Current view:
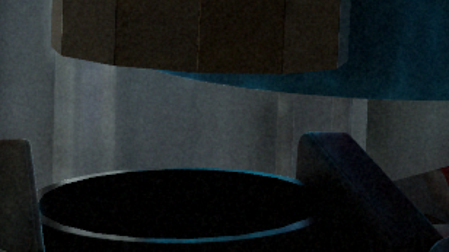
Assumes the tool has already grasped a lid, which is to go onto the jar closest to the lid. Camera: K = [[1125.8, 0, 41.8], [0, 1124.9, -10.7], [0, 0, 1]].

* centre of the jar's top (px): (198, 54)
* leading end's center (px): (177, 199)
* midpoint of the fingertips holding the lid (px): (162, 191)
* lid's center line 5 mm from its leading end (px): (178, 234)
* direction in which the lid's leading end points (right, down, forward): [-0.04, -1.00, -0.06]
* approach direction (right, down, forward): [0.03, -1.00, -0.08]

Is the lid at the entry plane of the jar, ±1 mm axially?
no
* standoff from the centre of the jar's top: 22.1 mm
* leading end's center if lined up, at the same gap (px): (190, 221)
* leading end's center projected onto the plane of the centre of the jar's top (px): (183, 44)

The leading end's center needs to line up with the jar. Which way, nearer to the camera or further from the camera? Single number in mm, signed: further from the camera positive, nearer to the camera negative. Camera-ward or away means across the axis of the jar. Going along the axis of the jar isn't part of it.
-10.7

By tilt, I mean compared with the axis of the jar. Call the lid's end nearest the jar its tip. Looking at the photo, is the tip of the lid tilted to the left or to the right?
To the left.

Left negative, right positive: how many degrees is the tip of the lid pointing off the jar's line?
-4°

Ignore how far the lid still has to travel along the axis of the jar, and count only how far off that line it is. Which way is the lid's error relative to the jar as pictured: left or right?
Left

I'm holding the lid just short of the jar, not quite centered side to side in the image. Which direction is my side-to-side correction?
Rightward.

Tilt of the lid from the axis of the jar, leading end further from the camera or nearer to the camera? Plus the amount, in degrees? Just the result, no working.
1° further
